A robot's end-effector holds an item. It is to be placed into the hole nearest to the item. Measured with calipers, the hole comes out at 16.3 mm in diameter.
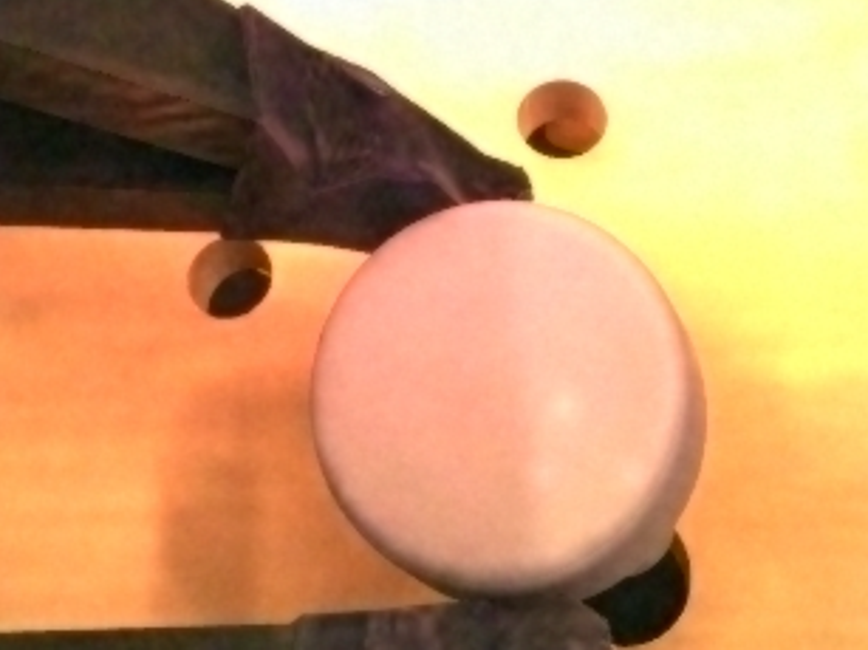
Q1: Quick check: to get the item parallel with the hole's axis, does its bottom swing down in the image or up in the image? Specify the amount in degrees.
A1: down, 1.4°
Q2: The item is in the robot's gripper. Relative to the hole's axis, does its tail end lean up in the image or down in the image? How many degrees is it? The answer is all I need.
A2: down, 1.4°
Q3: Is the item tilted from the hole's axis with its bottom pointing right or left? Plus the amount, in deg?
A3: right, 11.3°
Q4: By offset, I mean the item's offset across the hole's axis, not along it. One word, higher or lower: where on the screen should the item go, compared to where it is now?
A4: lower
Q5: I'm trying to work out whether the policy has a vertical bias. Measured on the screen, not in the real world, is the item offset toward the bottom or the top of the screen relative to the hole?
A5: Top
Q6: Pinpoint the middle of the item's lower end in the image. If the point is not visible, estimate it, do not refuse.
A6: [616, 514]
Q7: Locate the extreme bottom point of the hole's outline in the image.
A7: [627, 647]
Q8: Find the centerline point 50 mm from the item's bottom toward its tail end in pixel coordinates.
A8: [502, 395]
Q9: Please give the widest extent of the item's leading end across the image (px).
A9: 126 px
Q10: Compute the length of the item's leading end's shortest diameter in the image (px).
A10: 118 px
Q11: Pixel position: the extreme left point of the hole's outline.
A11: [545, 571]
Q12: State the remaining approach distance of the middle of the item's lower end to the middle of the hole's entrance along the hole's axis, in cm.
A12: Can't tell exactly from nearly end-on: roughly 0.00 to 0.70 cm. A look from the side would settle it.
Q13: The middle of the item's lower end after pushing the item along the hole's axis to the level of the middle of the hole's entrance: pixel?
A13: [616, 519]
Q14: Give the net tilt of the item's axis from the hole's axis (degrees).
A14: 11.4°
